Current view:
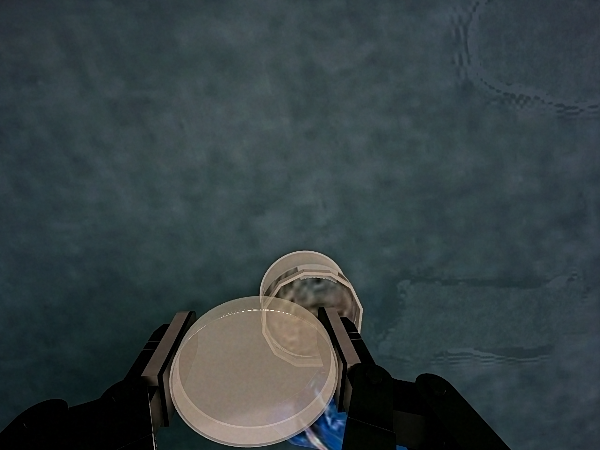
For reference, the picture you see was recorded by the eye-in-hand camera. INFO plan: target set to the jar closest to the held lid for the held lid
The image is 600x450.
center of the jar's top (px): (313, 320)
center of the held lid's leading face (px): (257, 366)
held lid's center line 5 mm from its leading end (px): (257, 376)
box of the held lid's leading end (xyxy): [175, 296, 333, 428]
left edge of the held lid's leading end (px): (177, 381)
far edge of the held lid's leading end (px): (269, 426)
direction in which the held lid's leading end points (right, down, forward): [-0.12, -0.24, 0.96]
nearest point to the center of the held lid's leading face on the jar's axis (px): (327, 362)
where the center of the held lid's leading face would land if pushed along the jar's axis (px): (259, 322)
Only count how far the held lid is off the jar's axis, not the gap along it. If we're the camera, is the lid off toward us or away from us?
toward us
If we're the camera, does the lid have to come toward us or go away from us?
away from us
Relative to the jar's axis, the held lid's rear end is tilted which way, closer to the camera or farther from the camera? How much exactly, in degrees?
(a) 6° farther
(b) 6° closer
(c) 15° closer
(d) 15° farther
a
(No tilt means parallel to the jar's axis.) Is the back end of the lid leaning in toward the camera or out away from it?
away
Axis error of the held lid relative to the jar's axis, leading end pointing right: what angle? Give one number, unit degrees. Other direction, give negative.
1
